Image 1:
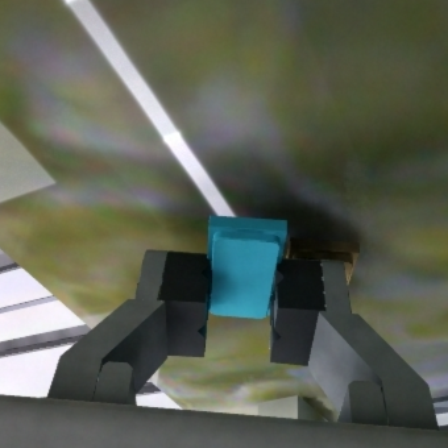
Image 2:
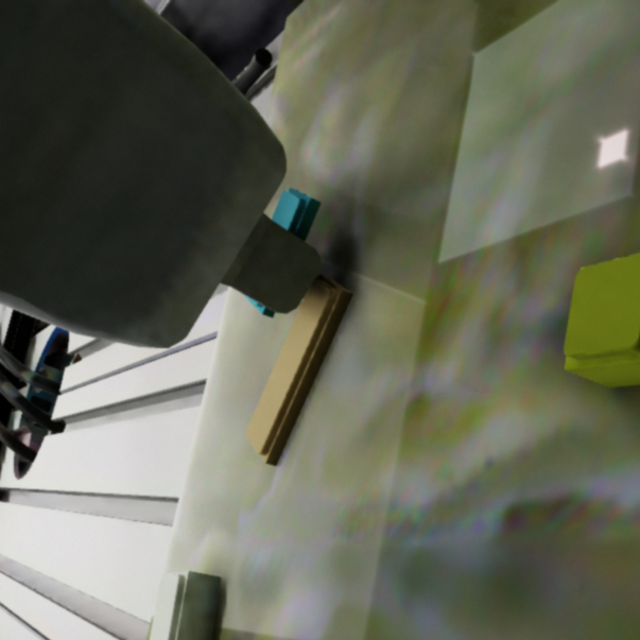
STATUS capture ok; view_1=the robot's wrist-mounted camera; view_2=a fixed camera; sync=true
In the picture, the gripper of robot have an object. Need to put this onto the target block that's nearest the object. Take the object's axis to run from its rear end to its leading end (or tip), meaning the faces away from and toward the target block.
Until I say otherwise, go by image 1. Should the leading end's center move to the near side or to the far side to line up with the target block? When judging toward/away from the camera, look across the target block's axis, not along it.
far side

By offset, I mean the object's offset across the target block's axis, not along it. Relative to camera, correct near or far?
Far

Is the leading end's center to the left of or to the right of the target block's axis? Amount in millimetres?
15.9 mm left

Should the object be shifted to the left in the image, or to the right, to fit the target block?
It should be shifted to the right.

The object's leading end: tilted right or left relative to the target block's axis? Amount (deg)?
0.6° left
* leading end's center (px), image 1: [242, 263]
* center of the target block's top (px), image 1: [309, 313]
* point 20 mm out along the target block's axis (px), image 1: [310, 384]
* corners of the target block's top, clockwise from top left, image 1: [293, 257], [355, 261], [321, 358], [272, 353]
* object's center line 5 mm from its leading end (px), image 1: [242, 281]
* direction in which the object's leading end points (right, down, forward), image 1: [0.10, -0.80, 0.60]
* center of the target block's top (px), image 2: [286, 365]
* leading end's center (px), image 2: [286, 254]
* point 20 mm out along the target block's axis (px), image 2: [214, 342]
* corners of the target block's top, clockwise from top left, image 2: [313, 275], [332, 289], [259, 457], [243, 434]
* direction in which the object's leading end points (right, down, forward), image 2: [0.85, 0.25, 0.47]
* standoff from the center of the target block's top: 4.1 mm
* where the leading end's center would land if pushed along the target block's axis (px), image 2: [300, 259]
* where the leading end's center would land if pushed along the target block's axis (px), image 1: [243, 249]

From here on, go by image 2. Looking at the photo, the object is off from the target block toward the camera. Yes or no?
No

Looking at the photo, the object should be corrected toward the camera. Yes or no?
Yes
